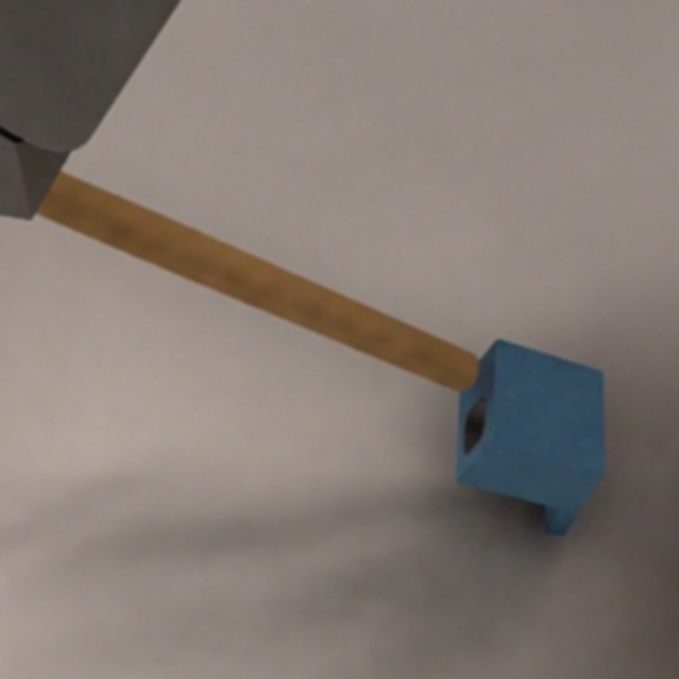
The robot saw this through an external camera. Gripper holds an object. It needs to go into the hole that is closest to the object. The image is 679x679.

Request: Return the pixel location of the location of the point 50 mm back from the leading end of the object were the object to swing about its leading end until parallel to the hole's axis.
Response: (217, 300)

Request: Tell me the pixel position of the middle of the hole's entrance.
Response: (474, 426)

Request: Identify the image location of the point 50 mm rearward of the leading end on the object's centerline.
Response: (231, 271)

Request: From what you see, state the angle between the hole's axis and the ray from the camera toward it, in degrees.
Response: 70 degrees

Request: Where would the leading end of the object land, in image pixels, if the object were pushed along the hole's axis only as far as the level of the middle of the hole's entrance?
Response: (487, 379)

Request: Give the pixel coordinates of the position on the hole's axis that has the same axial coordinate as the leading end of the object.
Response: (458, 421)

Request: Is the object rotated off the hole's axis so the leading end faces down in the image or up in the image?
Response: down

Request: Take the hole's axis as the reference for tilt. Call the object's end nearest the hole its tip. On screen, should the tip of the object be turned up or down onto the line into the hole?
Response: up

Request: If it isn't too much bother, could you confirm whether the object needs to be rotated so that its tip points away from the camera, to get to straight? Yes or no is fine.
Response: No

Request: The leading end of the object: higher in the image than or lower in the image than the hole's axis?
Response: higher

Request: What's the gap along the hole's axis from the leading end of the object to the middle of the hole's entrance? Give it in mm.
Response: 3.5 mm
